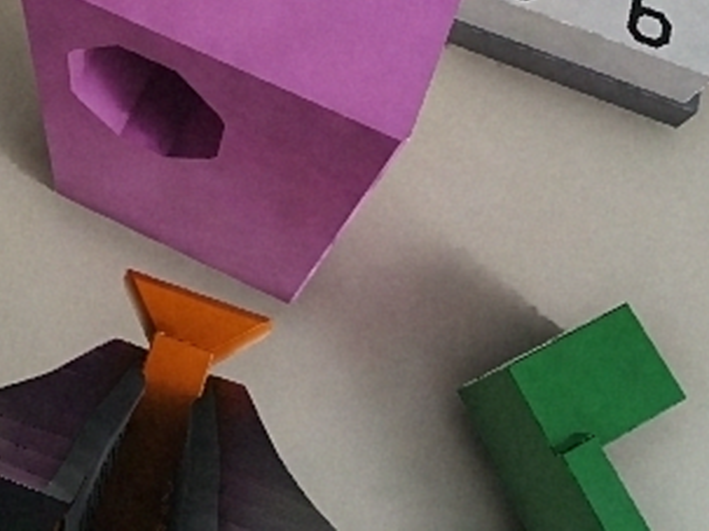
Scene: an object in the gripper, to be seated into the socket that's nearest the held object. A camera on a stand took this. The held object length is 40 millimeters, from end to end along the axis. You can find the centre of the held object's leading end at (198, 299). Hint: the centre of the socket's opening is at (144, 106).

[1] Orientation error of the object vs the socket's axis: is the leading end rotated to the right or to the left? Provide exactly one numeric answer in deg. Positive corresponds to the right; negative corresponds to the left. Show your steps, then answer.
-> Leading end at (198, 299)
20 mm back along its center line: (144, 467)
If it were straight, that would be at (127, 459)
The difference has a component of 20.2 px to the right
At about 8.62 px/mm, that's 20.2 / 8.62 = 2.3 mm
Its rear end leans asin(2.3 / 20) = 7° that way, so its leading end points to the left
Answer: -7
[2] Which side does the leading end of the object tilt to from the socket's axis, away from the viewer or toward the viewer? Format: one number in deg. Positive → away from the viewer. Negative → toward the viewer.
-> -4
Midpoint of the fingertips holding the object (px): (151, 444)
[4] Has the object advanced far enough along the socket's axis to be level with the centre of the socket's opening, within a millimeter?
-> No
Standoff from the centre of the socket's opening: 19.8 mm
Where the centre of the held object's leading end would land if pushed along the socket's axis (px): (259, 162)
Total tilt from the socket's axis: 8°
